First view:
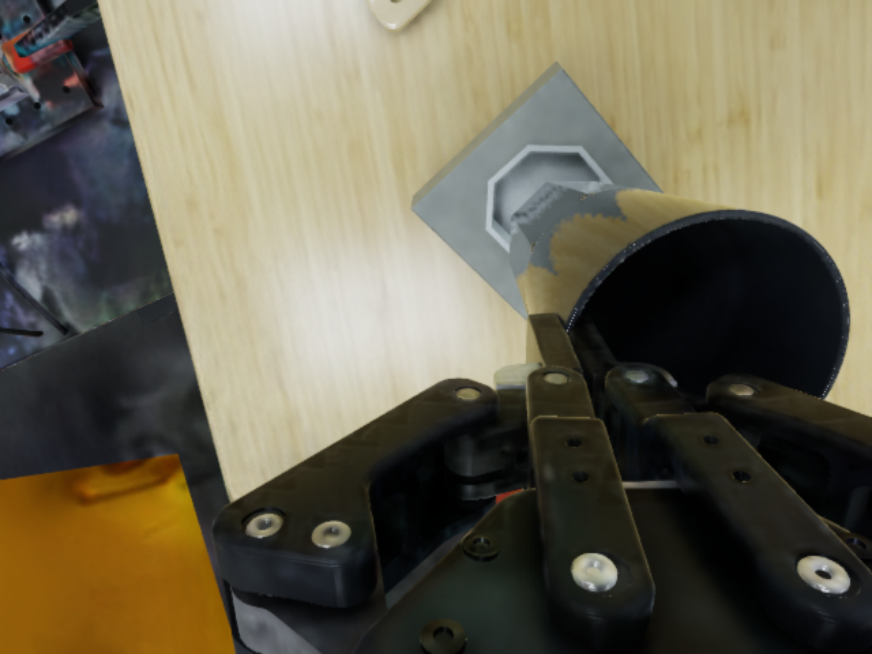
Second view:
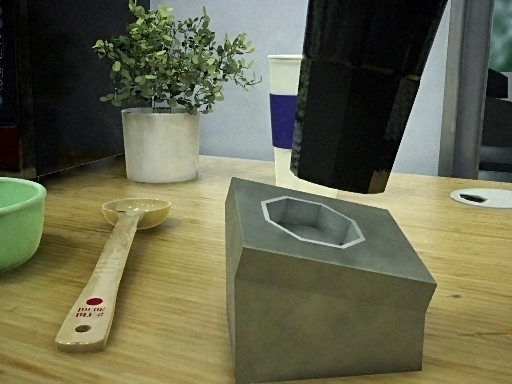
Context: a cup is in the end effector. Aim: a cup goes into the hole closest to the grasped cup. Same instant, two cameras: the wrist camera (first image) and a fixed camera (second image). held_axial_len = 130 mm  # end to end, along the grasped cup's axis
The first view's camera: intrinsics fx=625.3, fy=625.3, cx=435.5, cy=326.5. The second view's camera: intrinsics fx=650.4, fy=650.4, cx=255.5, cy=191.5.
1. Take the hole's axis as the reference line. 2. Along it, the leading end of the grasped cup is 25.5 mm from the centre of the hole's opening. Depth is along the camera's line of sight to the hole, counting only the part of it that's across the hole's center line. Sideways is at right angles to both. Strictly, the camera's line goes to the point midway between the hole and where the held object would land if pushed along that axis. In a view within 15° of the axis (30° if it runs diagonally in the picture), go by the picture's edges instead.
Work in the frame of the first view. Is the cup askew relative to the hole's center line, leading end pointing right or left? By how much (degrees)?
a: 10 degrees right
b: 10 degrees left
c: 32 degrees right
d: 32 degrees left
b
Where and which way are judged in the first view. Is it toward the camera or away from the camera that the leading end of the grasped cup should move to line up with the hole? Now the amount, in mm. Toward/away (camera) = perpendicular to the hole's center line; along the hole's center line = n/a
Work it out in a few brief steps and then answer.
The first view: leading end at (564, 237), hole at (548, 207)
The second view: leading end at (335, 182), hole at (312, 220)
Let g be the gap along the axis, d the offset away from the first view's camera, and s the offset to the right in the first view
s ≈ 2.3 mm
In the first view it looks 15.1 mm out along the axis: 0.38 g + 0.92 d - 0.01 s = 15.1
In the second view it looks 24.4 mm out along the axis: 0.93 g - 0.02 d + 0.37 s = 24.4
Solving: g = 25.4 mm, d = 5.9 mm
Answer: 5.9 mm toward
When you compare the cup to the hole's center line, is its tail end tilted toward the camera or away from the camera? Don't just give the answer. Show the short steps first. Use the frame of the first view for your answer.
Leading end at (564, 237)
50 mm back along its center line: (601, 270)
If it were straight, that would be at (583, 290)
The difference has a component of 11.6 px toward the camera
At about 2.29 px/mm, that's 11.6 / 2.29 = 5.1 mm
Its tail end leans asin(5.1 / 50) = 6° that way, so its leading end points away from the camera
Answer: Toward
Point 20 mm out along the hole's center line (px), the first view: (553, 223)
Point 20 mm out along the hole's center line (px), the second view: (322, 189)
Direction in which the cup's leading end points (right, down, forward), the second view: [-0.20, 0.96, 0.18]
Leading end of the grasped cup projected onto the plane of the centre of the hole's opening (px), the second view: (322, 222)
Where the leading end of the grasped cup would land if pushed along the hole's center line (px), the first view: (556, 216)
